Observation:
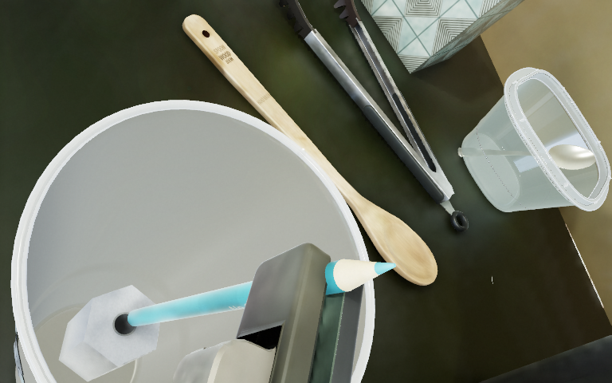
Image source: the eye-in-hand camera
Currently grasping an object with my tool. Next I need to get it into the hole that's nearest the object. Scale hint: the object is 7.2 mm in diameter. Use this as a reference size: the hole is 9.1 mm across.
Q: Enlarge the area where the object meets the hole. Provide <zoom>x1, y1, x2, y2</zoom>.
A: <zoom>70, 270, 170, 370</zoom>
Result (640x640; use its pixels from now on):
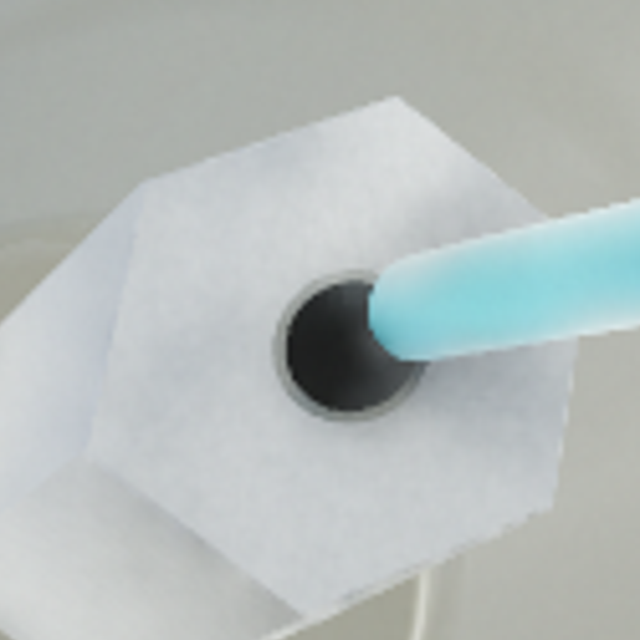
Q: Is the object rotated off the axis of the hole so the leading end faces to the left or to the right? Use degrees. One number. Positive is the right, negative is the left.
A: -4
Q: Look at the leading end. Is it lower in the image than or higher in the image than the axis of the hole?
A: higher
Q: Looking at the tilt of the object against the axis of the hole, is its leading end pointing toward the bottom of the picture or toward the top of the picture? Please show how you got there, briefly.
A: Leading end at (416, 307)
30 mm back along its center line: (585, 273)
If it were straight, that would be at (564, 204)
The difference has a component of 63.4 px toward the bottom of the picture
At about 16.32 px/mm, that's 63.4 / 16.32 = 3.9 mm
Its rear end leans asin(3.9 / 30) = 7° that way, so its leading end points toward the top of the picture
Answer: up
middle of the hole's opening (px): (352, 345)
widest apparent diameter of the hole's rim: 136 px
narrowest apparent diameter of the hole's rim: 129 px
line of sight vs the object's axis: 19°
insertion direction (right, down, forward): [-0.56, 0.40, 0.72]
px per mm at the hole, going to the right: 14.6
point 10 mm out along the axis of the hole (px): (395, 316)
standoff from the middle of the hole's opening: 9.0 mm
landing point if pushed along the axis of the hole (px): (377, 334)
